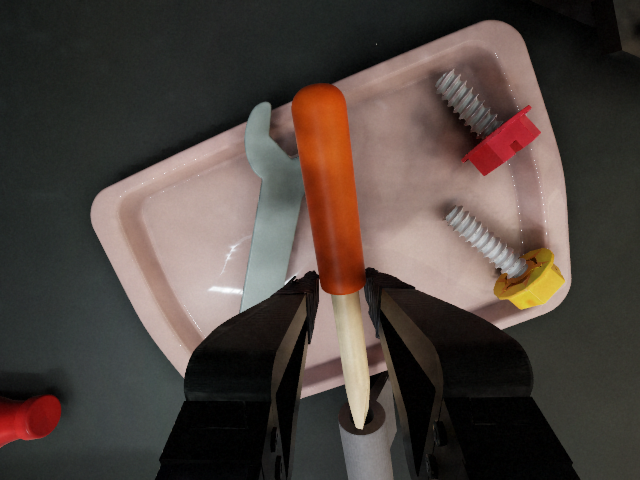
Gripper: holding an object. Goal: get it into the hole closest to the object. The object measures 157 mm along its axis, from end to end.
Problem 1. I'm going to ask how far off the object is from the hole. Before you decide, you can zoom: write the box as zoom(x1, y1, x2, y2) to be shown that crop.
zoom(300, 320, 450, 470)
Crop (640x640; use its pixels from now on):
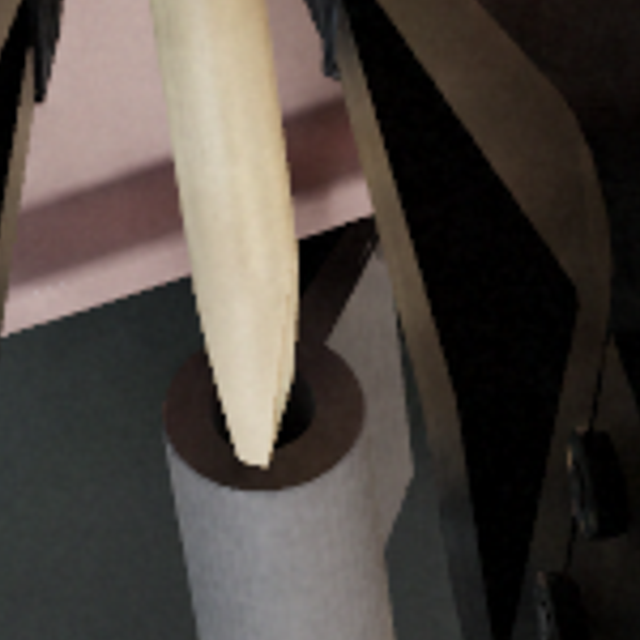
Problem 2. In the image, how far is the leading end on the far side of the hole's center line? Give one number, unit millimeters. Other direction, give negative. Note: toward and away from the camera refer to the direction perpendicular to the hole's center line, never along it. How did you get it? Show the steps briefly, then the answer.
Leading end at (266, 420), hole at (262, 405)
Gap along the axis ≈ 3.4 mm
Pushed straight in, it lands at (269, 442)
Its miss has a component of 38.0 px toward the camera
Scale that way ≈ 6.73 px/mm
Offset = 38.0 / 6.73 = 5.6 mm
Answer: -5.6
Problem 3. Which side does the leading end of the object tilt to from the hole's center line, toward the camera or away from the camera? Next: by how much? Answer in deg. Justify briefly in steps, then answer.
If it were straight, the object would be seen about 44° from end-on
It's seen about 41° from end-on
Its rear end leans 44 - 41 = 3° toward the camera, so its leading end points away from the camera
Answer: away, 3°
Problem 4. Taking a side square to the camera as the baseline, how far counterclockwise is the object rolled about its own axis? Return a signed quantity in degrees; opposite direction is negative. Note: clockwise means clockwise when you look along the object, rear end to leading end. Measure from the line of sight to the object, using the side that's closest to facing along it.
-21
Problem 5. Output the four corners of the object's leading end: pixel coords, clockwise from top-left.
(264, 373), (294, 379), (269, 470), (237, 463)
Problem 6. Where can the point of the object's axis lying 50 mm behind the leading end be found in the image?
(218, 75)
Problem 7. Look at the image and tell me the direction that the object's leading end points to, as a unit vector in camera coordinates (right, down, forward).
[0.15, 0.93, 0.34]
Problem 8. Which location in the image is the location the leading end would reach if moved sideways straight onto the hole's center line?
(259, 383)
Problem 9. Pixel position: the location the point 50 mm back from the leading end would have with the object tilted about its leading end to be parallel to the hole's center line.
(213, 60)
